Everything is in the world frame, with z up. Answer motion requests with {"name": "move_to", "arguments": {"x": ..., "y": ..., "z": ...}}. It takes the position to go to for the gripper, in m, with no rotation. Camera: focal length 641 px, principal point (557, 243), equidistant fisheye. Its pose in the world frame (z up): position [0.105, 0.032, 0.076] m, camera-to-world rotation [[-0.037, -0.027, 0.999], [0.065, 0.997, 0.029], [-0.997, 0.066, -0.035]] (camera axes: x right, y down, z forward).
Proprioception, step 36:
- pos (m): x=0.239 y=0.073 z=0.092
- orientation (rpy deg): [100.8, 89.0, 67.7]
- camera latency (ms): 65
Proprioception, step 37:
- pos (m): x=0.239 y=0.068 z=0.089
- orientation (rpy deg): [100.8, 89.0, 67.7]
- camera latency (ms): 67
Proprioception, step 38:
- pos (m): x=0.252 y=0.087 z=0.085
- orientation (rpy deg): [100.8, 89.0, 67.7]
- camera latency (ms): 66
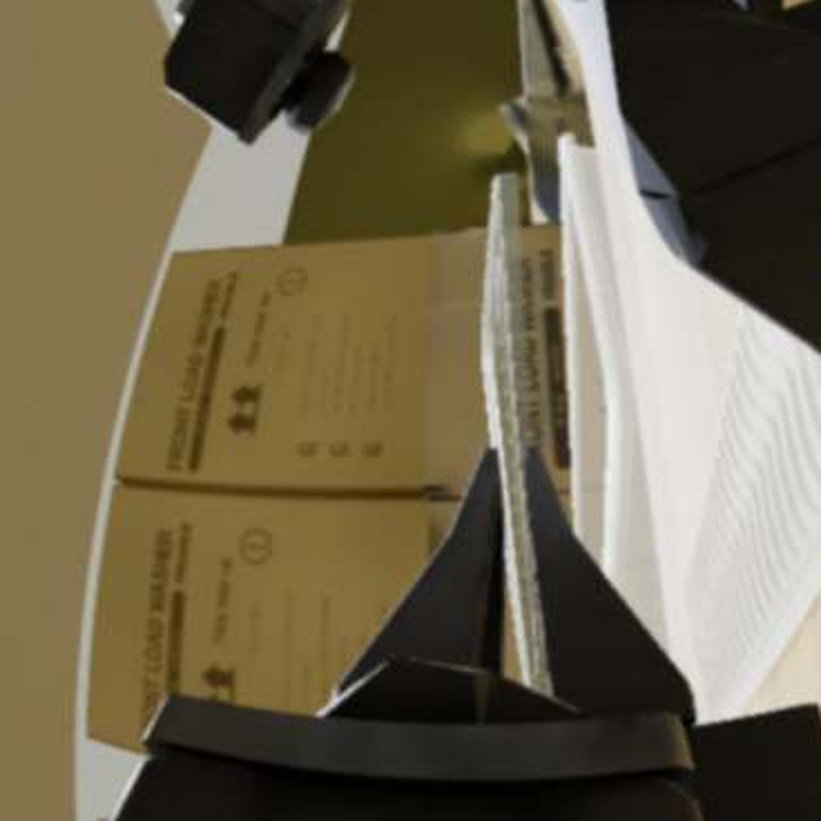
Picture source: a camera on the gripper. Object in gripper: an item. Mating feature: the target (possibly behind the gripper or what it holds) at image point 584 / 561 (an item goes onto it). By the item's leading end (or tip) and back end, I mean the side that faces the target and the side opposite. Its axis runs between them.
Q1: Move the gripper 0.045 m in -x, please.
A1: {"name": "move_to", "arguments": {"x": 0.207, "y": 0.087, "z": 0.085}}
